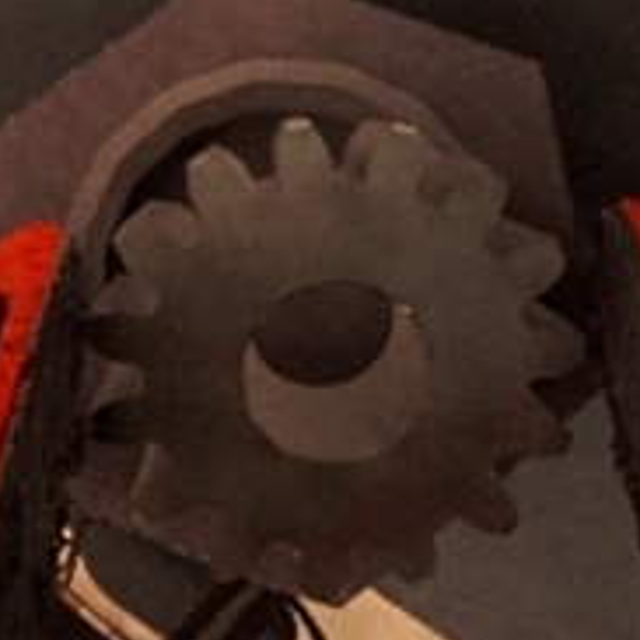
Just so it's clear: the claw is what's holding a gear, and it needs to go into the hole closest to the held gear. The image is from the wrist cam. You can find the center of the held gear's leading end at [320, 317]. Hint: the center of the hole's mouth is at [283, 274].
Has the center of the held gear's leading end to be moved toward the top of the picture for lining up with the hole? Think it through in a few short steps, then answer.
Leading end at [320, 317], hole at [283, 274]
Gap along the axis ≈ 5.1 mm
Pushed straight in, it lands at [318, 318]
Its miss has a component of 44.9 px toward the bottom of the picture
Scale that way ≈ 9.05 px/mm
Offset = 44.9 / 9.05 = 5.0 mm
Answer: Yes
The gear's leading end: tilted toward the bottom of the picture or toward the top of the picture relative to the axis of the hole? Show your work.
Leading end at [320, 317]
20 mm back along its center line: [332, 359]
If it were straight, that would be at [328, 309]
The difference has a component of 49.8 px toward the bottom of the picture
At about 11.35 px/mm, that's 49.8 / 11.35 = 4.4 mm
Its back end leans asin(4.4 / 20) = 13° that way, so its leading end points toward the top of the picture
Answer: Up
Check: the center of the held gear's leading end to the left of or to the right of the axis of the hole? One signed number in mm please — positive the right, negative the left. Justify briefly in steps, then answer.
Leading end at [320, 317], hole at [283, 274]
Gap along the axis ≈ 5.1 mm
Pushed straight in, it lands at [318, 318]
Its miss has a component of 34.3 px to the right
Scale that way ≈ 9.32 px/mm
Offset = 34.3 / 9.32 = 3.7 mm
Answer: 3.7
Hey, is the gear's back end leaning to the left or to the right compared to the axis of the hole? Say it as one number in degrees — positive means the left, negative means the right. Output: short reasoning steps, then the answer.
Leading end at [320, 317]
20 mm back along its center line: [332, 359]
If it were straight, that would be at [328, 309]
The difference has a component of 4.0 px to the right
At about 11.73 px/mm, that's 4.0 / 11.73 = 0.3 mm
Its back end leans asin(0.3 / 20) = 1° that way, so its leading end points to the left
Answer: -1
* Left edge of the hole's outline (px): [80, 270]
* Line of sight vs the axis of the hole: 4 degrees
